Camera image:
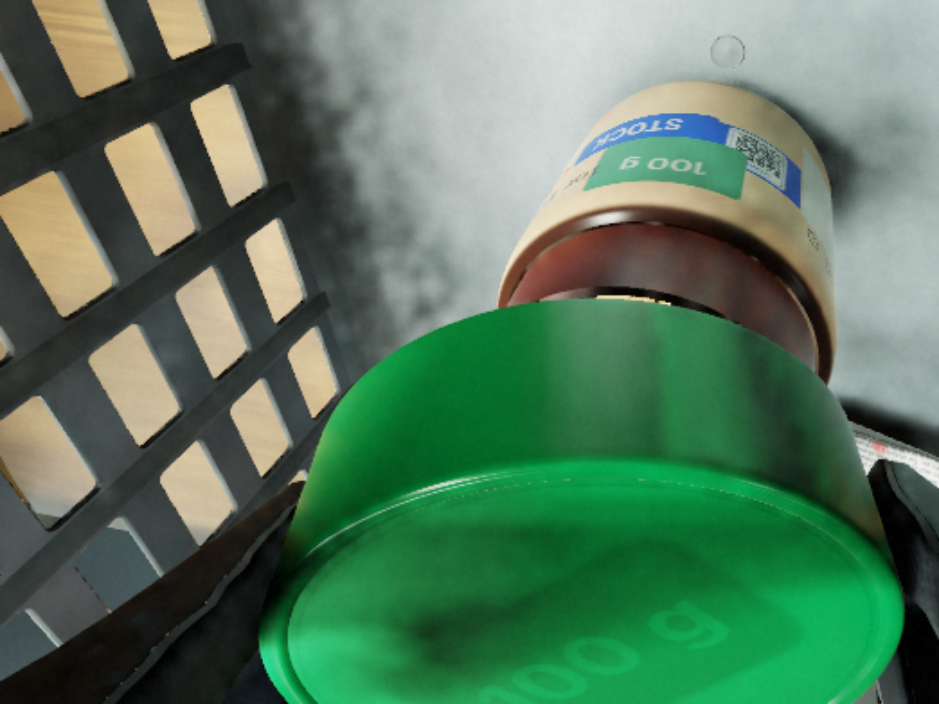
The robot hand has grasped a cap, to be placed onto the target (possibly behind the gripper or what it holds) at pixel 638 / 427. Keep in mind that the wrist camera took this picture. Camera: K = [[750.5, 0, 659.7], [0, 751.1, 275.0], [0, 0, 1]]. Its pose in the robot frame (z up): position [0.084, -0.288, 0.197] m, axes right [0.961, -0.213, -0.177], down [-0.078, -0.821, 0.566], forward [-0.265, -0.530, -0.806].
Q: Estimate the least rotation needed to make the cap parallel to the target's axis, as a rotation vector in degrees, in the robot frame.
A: [-5, -13, 0]
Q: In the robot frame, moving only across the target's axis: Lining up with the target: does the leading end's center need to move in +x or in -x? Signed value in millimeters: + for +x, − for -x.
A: -4
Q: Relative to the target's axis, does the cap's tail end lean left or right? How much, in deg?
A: right, 14°
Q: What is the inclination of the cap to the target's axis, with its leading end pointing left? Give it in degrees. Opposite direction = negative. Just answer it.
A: +14
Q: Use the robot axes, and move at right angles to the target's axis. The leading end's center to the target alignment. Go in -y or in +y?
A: -y
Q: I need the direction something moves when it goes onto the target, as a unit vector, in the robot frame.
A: [0.00, 0.00, -1.00]
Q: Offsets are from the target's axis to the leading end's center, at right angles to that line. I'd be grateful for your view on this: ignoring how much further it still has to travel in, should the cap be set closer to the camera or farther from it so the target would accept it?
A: farther
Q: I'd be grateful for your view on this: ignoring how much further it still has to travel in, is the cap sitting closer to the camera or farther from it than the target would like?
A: closer
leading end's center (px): [594, 503]
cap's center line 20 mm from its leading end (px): [593, 662]
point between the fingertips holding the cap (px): [595, 509]
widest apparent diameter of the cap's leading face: 540 px
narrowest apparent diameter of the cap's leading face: 340 px
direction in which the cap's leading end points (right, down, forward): [-0.07, -0.60, 0.80]
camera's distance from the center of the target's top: 13.1 cm
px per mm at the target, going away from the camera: 4.0
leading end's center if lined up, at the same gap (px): [597, 578]
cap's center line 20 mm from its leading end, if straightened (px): [547, 656]
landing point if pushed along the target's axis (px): [639, 355]
